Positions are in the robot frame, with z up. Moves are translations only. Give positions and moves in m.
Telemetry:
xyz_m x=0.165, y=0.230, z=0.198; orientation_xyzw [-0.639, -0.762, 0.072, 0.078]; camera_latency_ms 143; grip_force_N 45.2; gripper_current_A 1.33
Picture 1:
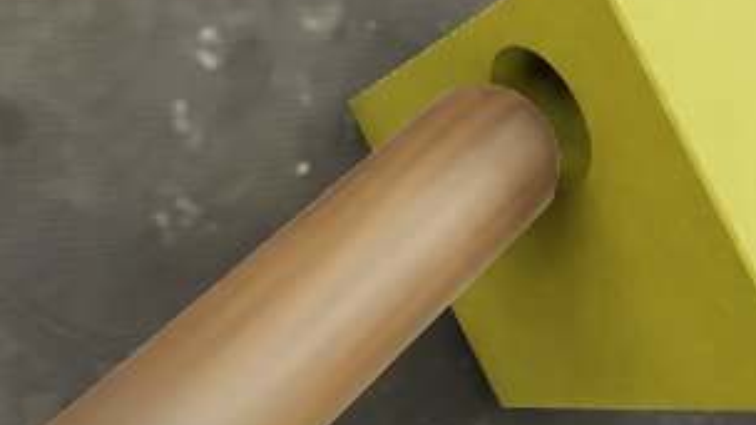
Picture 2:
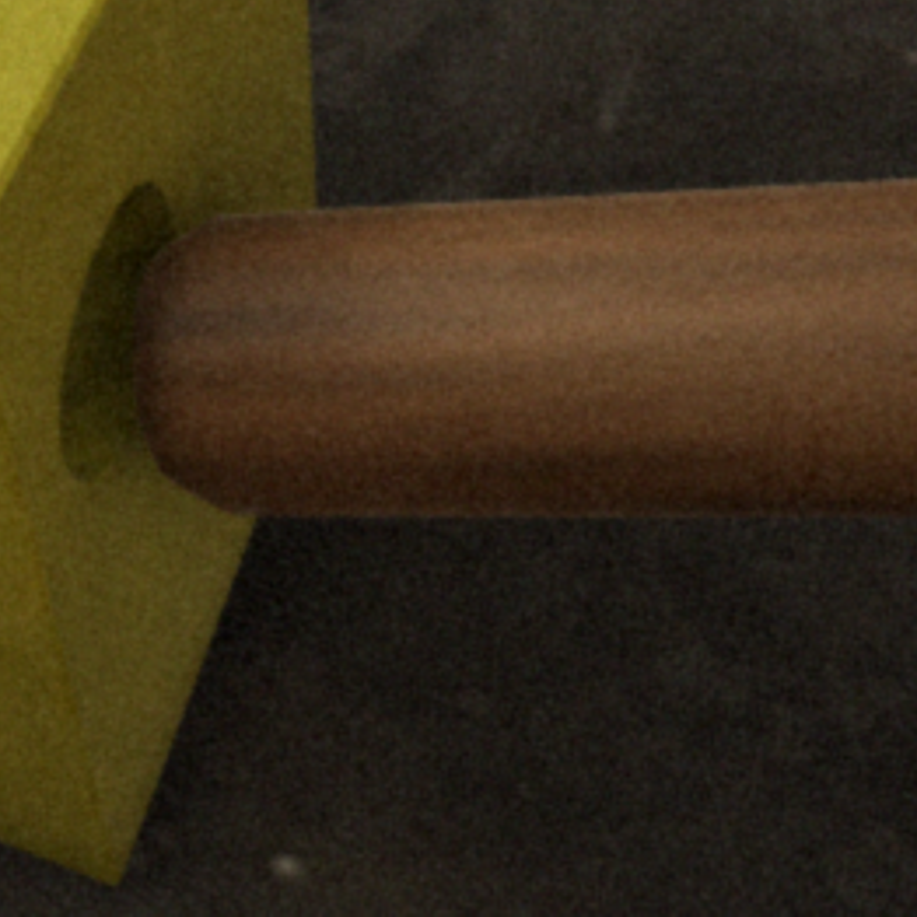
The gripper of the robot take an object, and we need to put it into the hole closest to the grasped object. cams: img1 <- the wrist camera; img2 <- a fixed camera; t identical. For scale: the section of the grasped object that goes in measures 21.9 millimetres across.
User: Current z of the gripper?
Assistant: 0.198
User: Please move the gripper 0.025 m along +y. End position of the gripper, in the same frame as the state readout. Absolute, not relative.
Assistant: x=0.165, y=0.255, z=0.198
